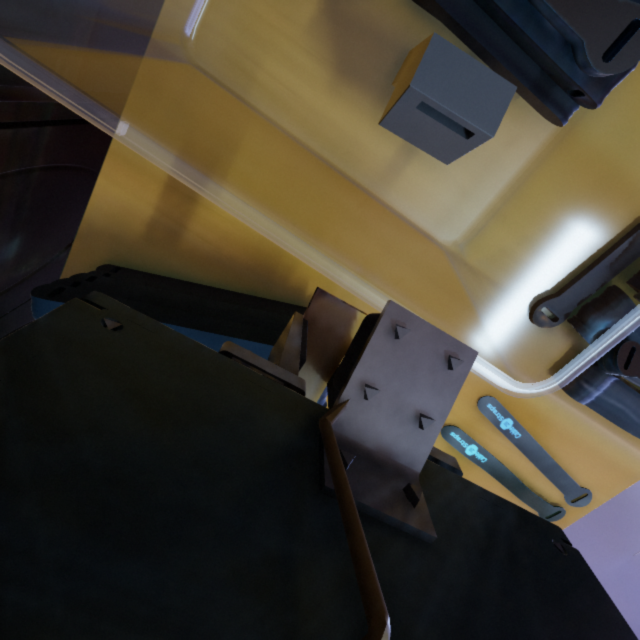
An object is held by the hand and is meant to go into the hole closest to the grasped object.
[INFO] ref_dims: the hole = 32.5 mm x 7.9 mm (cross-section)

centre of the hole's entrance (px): (445, 120)
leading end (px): (343, 299)
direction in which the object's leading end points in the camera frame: [0.45, -0.87, -0.19]
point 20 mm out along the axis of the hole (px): (428, 156)
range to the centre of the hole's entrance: 23.7 cm
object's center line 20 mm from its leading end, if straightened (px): (325, 338)
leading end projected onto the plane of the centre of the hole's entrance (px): (439, 95)
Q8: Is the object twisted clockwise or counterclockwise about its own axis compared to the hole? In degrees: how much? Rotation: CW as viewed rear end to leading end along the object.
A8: 2° clockwise
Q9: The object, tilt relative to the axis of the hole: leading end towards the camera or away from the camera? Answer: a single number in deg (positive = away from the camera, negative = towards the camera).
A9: -11
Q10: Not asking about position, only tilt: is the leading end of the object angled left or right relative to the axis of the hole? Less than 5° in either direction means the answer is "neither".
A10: neither
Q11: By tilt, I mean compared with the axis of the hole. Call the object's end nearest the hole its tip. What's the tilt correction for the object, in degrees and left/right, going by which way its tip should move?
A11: 3° left
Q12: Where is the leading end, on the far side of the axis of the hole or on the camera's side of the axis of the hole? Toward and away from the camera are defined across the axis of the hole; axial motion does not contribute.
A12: camera's side
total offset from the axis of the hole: 1.91 cm
